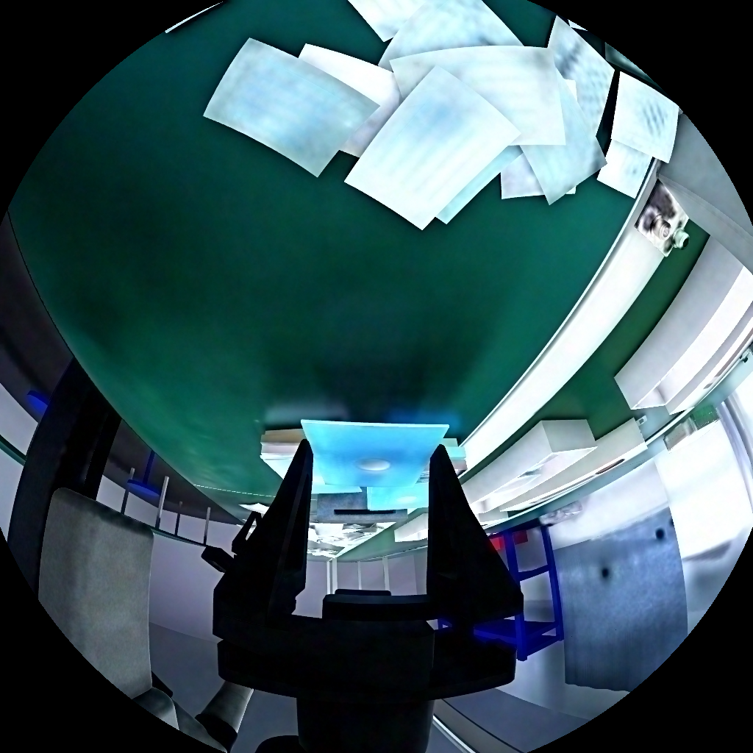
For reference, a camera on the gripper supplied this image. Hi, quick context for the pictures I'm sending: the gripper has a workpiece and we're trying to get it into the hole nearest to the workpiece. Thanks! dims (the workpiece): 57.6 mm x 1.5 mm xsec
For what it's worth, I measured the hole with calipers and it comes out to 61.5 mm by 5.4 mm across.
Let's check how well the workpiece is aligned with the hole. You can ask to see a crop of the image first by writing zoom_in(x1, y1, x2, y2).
zoom_in(280, 400, 450, 570)
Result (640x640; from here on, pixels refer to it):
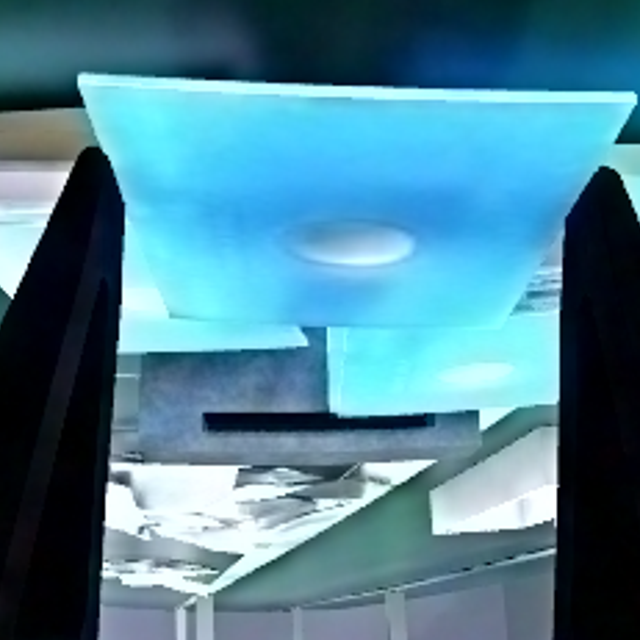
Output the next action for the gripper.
Turn the workpiece 4° counterclockwise, as seen from its back end. Move the workpiece 2.0 mm right and 2.9 mm toward the top of the picture. Then slide it straight in.
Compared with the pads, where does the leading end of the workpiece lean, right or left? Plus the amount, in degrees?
Right, 1°
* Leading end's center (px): [335, 324]
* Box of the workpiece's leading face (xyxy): [170, 313, 500, 330]
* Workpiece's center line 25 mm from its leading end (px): [340, 280]
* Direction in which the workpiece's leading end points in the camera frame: [-0.05, 0.62, 0.79]
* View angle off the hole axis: 12°
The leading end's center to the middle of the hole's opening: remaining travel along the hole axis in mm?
Can't tell exactly from nearly end-on: roughly 85 to 115 mm. A look from the side would settle it.
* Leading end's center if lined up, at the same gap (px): [347, 308]
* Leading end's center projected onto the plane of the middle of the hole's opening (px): [311, 431]
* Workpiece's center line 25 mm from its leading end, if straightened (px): [345, 277]
